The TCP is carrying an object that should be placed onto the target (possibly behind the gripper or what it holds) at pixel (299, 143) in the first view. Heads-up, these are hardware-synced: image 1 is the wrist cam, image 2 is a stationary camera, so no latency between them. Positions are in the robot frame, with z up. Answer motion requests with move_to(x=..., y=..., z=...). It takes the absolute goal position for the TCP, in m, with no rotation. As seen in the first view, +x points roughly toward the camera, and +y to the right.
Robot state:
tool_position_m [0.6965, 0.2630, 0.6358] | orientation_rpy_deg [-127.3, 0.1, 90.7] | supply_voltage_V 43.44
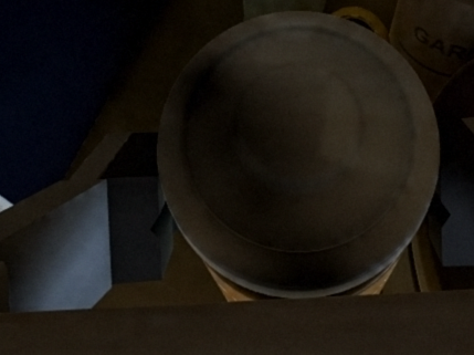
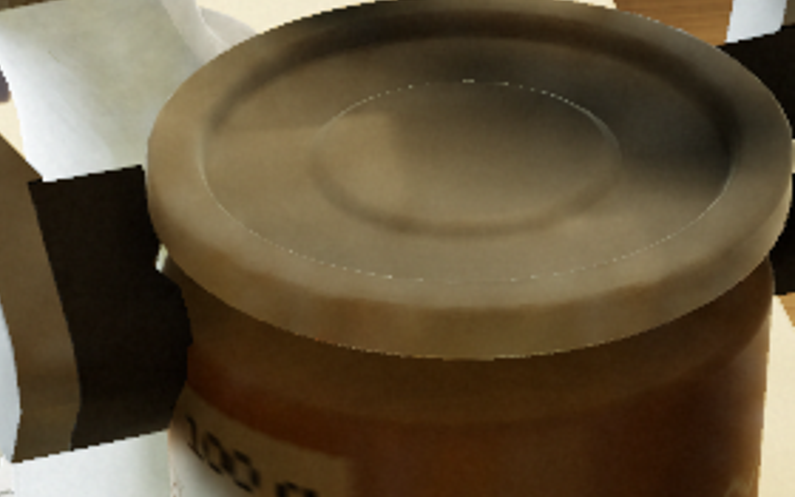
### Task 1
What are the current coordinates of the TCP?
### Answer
[0.6965, 0.2630, 0.6358]
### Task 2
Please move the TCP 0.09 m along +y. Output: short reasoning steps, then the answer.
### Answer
Now at [0.6965, 0.2630, 0.6358]
Move by [0.0000, 0.0900, 0.0000]
x: 0.6965 + 0.0000 = 0.6965
y: 0.2630 + 0.0900 = 0.3530
z: 0.6358 + 0.0000 = 0.6358
Answer: move_to(x=0.6965, y=0.3530, z=0.6358)
